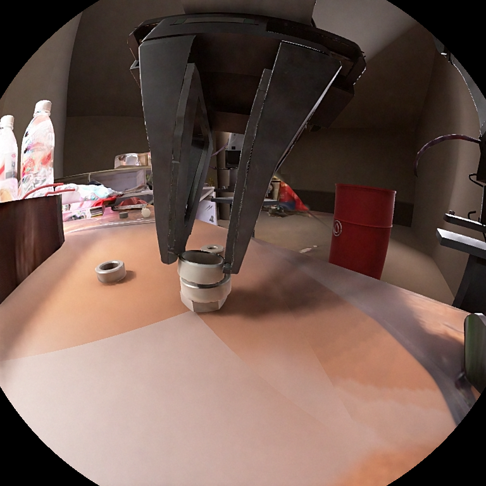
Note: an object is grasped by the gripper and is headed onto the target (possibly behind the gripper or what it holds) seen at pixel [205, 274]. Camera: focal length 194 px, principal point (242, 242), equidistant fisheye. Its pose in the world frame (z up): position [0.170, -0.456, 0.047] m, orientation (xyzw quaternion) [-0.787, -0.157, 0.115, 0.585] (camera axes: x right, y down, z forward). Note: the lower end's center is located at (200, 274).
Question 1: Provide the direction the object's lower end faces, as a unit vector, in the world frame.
[-0.13, -0.13, -0.98]
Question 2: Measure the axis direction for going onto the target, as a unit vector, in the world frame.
[0.00, 0.00, -1.00]
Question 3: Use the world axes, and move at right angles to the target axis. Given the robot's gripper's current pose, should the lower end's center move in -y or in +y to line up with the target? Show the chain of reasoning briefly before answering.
Move right ≈ 1.8 mm, along [0.81, 0.58, 0.00]
Move away from the camera ≈ 7.4 mm, along [-0.58, 0.81, 0.00]
y: 1.8 × 0.58 + 7.4 × 0.81 = 7.0 mm
=> +y
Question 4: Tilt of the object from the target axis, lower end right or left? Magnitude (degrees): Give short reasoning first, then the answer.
Lower end at (200, 274)
10 mm back along its center line: (203, 249)
If it were straight, that would be at (198, 249)
The difference has a component of 5.0 px right
At about 2.77 px/mm, that's 5.0 / 2.77 = 1.8 mm
Its top leans asin(1.8 / 10) = 10° that way, so its lower end points left
=> 10 degrees left
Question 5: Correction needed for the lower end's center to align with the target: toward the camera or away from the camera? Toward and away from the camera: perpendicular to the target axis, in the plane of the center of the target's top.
away
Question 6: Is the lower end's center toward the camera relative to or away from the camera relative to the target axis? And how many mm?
7.4 mm toward
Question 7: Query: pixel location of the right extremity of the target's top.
(230, 272)
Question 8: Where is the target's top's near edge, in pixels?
(206, 287)
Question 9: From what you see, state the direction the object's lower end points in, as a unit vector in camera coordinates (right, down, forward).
[-0.17, 0.96, 0.22]
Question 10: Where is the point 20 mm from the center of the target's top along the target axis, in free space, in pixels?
(202, 227)
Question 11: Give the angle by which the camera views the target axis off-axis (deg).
64
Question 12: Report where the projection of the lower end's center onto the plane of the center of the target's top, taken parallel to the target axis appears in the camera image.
(201, 283)
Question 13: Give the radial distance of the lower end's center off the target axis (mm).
7.7
